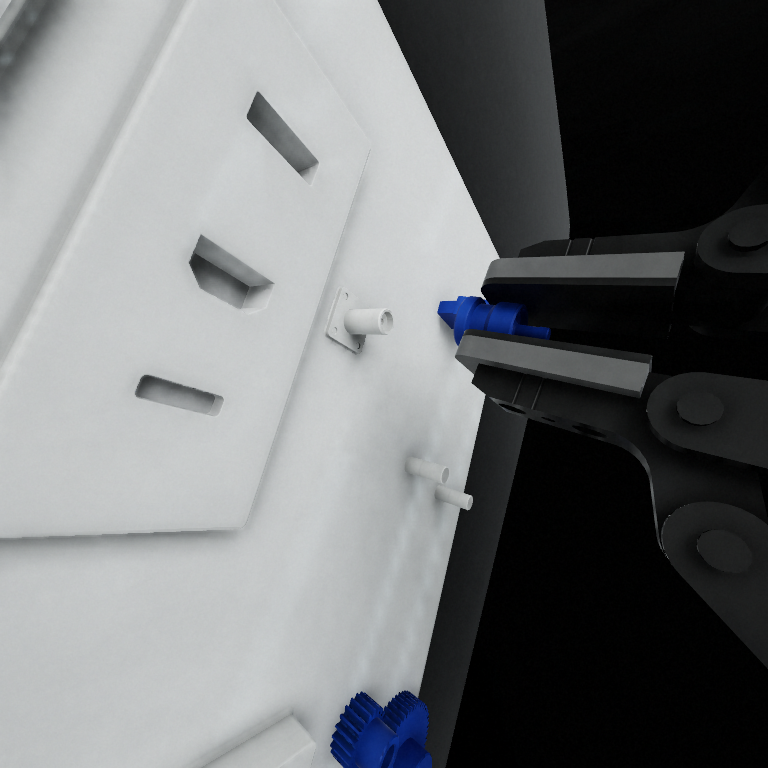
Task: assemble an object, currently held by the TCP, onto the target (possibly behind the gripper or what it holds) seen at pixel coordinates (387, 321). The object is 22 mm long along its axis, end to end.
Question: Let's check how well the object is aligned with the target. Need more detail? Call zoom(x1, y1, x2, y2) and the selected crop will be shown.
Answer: zoom(290, 160, 580, 450)
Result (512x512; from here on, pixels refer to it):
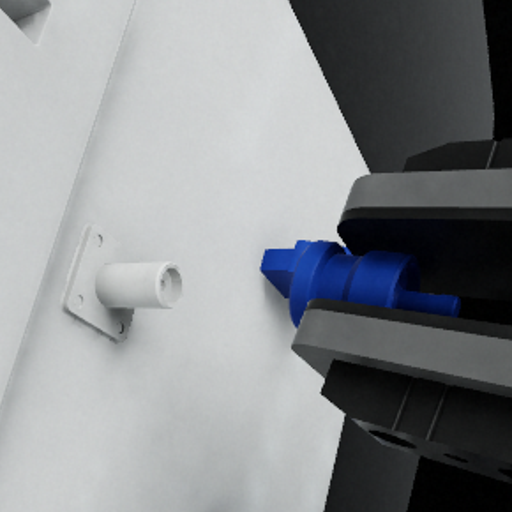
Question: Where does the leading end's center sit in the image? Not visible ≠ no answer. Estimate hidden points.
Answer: [309, 286]
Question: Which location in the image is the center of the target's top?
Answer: [171, 285]
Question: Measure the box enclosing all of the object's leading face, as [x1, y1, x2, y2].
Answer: [287, 239, 330, 331]
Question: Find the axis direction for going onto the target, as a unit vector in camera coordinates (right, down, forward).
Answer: [-0.79, -0.11, 0.60]
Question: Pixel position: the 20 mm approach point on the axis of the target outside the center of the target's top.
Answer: [272, 285]
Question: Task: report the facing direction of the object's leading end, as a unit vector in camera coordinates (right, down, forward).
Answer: [-0.78, -0.25, 0.58]
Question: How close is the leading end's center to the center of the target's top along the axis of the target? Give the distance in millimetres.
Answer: 25 mm
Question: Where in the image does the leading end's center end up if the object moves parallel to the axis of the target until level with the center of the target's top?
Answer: [178, 286]
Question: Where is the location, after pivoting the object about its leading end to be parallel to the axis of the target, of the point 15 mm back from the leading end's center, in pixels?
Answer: [410, 286]
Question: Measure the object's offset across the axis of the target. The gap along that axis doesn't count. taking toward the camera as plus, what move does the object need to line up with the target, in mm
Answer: +2 mm
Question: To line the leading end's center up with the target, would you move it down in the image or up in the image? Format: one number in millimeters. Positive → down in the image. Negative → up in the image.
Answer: 0
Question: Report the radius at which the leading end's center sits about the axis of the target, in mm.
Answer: 2
